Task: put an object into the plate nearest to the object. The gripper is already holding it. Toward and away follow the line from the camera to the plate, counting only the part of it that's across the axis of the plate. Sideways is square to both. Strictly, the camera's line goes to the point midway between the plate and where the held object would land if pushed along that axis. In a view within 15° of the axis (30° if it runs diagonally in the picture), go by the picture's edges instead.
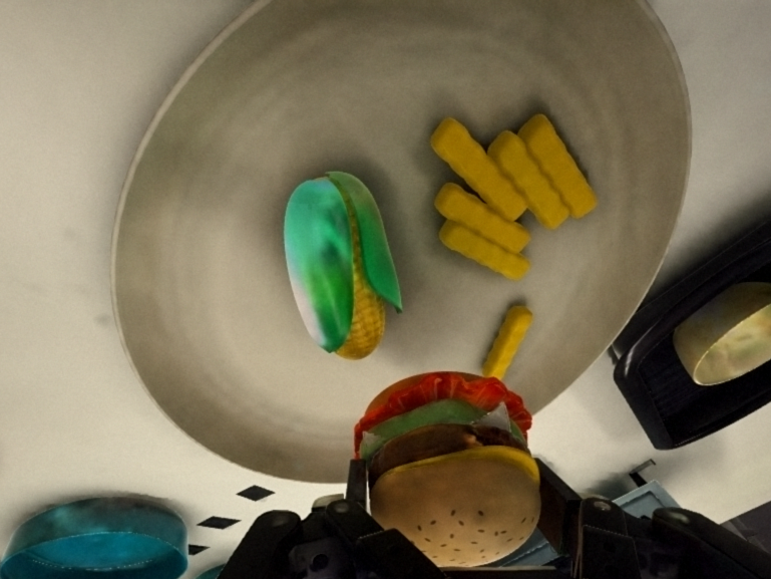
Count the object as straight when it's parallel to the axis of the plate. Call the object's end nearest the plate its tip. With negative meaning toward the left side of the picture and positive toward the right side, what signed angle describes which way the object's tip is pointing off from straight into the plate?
+14°

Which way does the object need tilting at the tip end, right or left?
Left

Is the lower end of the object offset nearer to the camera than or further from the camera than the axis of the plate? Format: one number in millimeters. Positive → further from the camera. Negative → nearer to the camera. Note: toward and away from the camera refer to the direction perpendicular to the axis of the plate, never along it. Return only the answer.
24.5

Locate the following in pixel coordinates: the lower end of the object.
(434, 418)

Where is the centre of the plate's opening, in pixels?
(422, 337)

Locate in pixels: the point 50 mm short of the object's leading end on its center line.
(451, 522)

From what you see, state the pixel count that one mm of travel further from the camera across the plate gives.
1.5

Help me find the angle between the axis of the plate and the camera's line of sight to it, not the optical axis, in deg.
44°

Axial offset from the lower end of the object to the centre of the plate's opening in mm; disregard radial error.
27.1 mm

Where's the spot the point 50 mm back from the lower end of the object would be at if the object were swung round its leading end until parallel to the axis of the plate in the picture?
(483, 515)

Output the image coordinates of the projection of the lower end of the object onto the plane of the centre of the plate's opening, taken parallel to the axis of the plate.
(415, 379)

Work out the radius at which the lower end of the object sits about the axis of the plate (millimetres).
27.8 mm
